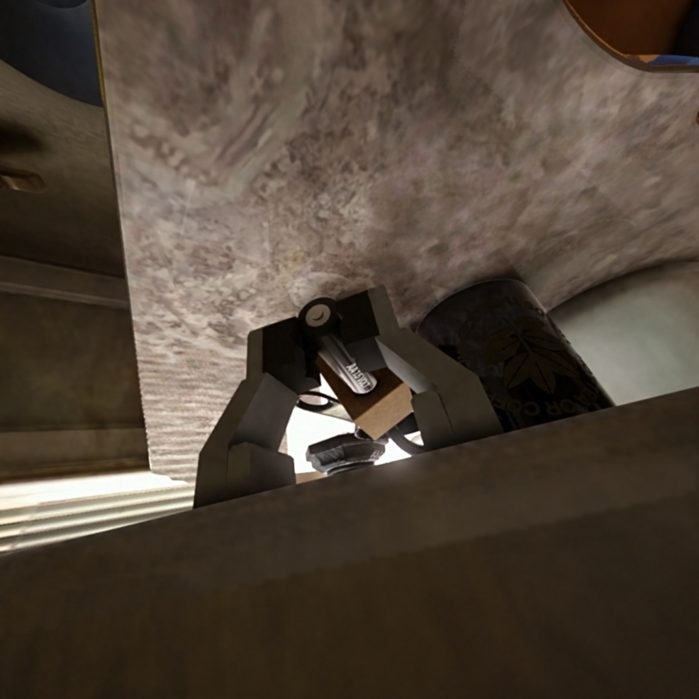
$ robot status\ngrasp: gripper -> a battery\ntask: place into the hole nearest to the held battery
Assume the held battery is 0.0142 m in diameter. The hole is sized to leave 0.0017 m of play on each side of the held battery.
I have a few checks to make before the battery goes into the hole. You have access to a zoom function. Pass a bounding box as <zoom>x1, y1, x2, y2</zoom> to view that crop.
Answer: <zoom>280, 300, 420, 440</zoom>
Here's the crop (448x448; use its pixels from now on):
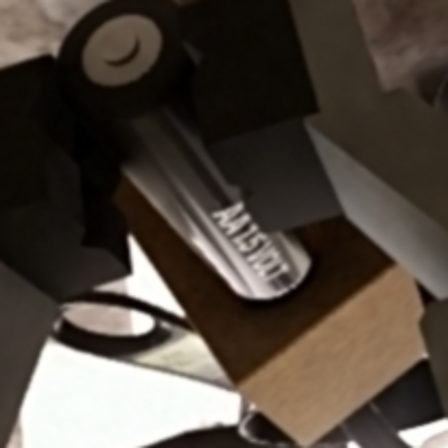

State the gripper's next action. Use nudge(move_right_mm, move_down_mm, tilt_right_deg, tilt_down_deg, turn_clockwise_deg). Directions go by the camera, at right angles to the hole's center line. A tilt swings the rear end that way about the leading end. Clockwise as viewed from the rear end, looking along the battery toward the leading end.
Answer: nudge(-1.1, -1.4, 1, 0, 0)
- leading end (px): (264, 251)
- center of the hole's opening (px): (261, 248)
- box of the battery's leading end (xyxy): [216, 204, 315, 300]
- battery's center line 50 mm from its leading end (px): (118, 46)
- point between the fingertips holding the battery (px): (138, 53)
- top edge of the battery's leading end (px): (263, 204)
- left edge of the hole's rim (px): (201, 255)
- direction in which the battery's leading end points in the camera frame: [0.30, 0.46, 0.84]
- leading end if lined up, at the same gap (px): (256, 242)
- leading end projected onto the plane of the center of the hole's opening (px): (269, 257)
